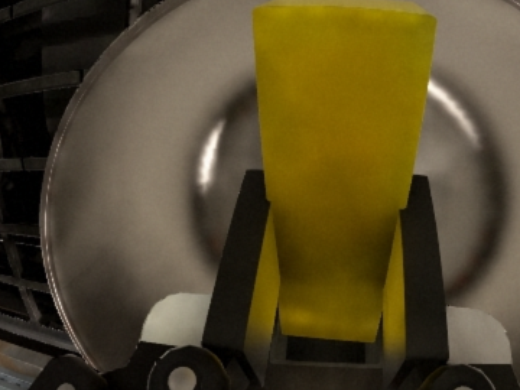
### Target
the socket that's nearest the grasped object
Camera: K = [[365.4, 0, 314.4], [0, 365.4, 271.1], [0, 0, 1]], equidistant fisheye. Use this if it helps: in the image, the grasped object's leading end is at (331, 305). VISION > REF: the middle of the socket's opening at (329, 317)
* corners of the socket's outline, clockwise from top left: (283, 274), (377, 278), (380, 364), (274, 359)
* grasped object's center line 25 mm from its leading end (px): (335, 243)
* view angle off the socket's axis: 25°
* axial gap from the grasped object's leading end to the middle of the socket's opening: 4.0 mm
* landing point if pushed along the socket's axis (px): (330, 311)
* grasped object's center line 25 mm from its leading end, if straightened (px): (335, 257)
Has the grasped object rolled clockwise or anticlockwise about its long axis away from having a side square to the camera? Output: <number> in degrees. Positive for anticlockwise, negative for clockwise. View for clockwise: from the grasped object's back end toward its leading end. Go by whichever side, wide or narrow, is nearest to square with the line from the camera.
-2
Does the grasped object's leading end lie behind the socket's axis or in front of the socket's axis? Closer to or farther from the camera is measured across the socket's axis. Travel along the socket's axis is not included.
behind
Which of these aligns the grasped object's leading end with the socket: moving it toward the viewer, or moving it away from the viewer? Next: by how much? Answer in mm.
2.0 mm toward
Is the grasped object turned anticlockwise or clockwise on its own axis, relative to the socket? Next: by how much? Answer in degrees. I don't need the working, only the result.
3° clockwise
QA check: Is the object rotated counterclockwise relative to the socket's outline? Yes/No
No
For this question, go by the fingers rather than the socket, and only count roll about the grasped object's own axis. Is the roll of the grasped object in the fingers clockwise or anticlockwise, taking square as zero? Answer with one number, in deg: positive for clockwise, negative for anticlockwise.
1
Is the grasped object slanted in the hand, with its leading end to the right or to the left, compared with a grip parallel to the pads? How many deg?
0°
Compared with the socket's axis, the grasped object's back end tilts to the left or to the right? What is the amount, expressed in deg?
1° left
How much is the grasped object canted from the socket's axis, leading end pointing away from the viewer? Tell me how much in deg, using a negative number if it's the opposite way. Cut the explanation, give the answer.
-10
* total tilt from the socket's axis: 10°
